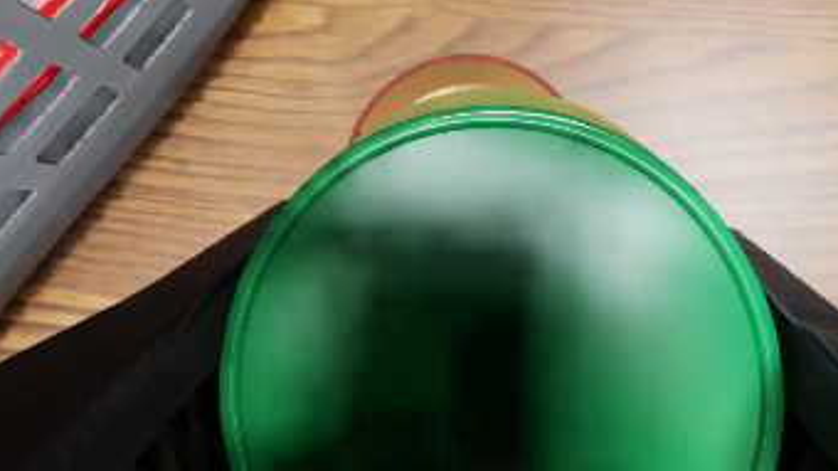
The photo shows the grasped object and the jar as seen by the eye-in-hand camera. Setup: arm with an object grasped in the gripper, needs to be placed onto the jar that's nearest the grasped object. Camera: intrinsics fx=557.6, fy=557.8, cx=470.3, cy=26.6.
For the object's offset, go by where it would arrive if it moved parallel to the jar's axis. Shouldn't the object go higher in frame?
Yes
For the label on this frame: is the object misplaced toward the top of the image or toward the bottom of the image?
Bottom
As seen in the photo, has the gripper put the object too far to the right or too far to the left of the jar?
It has put it too far to the right.
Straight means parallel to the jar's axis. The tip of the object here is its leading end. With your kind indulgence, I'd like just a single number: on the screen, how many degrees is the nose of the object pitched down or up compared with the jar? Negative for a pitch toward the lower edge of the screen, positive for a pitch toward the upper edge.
+23°
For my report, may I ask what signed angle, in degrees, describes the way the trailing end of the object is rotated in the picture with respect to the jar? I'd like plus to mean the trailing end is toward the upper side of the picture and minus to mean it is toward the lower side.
-23°
